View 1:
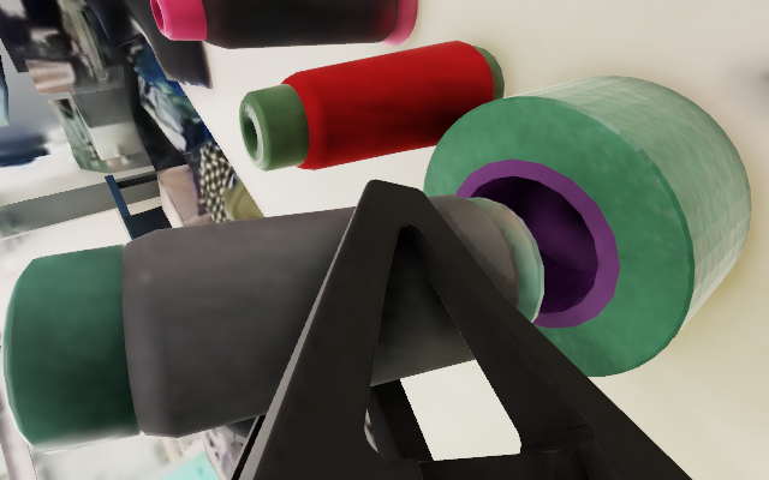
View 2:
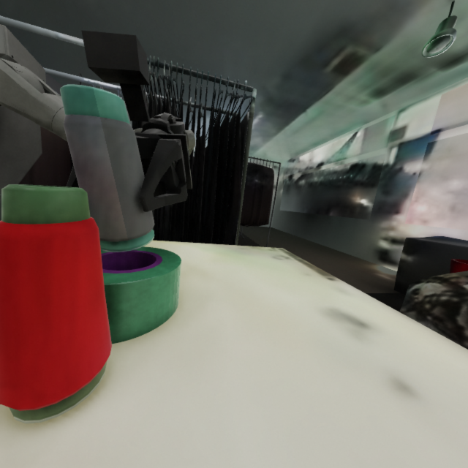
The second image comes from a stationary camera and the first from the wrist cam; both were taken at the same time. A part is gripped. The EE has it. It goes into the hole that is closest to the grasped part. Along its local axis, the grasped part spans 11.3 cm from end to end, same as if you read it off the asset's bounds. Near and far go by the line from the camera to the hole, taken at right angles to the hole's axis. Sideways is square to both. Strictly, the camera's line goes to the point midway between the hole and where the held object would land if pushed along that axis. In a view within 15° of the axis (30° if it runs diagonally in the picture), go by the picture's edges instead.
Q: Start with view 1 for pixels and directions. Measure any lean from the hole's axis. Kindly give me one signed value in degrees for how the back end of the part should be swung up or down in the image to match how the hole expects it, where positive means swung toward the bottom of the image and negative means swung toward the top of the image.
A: +16.1°
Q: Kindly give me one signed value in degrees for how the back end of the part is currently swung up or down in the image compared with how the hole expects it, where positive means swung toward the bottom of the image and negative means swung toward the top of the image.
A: -16.1°
